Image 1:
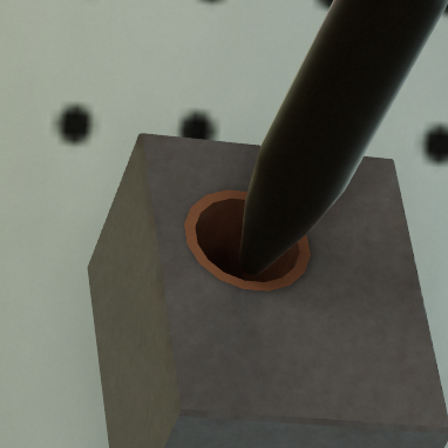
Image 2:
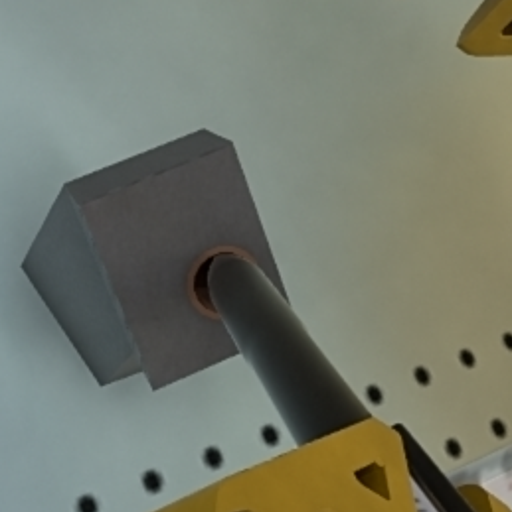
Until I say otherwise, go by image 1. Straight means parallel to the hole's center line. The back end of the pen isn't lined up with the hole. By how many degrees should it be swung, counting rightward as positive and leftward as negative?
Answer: -2°
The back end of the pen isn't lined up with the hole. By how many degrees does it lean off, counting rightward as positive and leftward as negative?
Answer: +2°
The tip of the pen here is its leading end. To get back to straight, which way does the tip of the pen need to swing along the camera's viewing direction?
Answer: Away from the camera
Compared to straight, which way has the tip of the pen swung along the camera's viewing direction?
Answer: Toward the camera
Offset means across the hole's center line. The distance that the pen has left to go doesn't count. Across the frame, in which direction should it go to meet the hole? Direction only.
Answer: left
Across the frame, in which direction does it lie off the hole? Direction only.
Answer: right
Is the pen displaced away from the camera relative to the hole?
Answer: No
